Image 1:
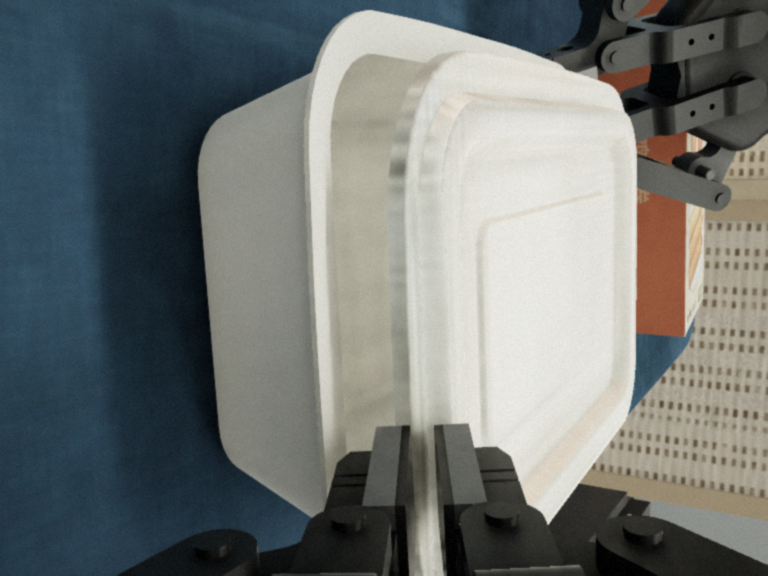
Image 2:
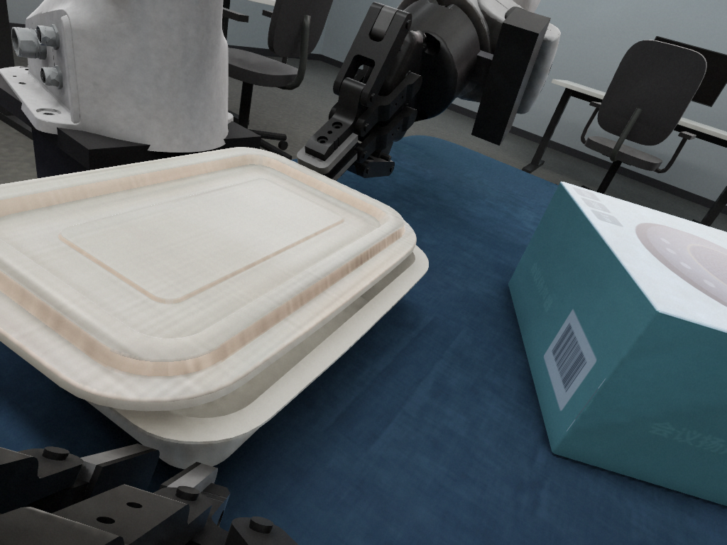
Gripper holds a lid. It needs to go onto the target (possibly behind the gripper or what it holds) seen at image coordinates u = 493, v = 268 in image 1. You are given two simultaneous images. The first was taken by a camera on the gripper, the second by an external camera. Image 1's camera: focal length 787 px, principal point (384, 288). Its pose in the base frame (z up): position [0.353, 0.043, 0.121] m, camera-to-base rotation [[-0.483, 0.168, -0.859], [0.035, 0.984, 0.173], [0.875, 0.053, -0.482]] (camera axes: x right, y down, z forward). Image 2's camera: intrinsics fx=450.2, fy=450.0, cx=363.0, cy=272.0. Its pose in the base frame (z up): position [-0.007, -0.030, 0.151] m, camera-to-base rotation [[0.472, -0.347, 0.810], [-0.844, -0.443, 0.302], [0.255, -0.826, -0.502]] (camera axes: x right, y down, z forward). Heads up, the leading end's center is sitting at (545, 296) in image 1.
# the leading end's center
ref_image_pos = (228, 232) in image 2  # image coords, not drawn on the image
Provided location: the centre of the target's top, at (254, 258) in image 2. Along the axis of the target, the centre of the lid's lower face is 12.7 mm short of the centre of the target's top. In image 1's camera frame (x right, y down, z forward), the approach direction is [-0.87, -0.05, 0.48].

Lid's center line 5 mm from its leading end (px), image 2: (229, 222)
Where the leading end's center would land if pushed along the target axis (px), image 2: (225, 256)
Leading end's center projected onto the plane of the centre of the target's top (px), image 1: (504, 294)
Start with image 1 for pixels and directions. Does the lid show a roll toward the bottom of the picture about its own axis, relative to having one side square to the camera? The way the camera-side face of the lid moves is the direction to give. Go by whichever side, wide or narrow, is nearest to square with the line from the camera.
Yes
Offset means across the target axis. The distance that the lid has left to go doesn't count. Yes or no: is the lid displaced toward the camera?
No
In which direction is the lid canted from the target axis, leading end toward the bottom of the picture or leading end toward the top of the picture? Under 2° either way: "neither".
neither
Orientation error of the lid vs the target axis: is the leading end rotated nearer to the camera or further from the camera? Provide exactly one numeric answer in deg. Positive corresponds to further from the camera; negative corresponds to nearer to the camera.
1
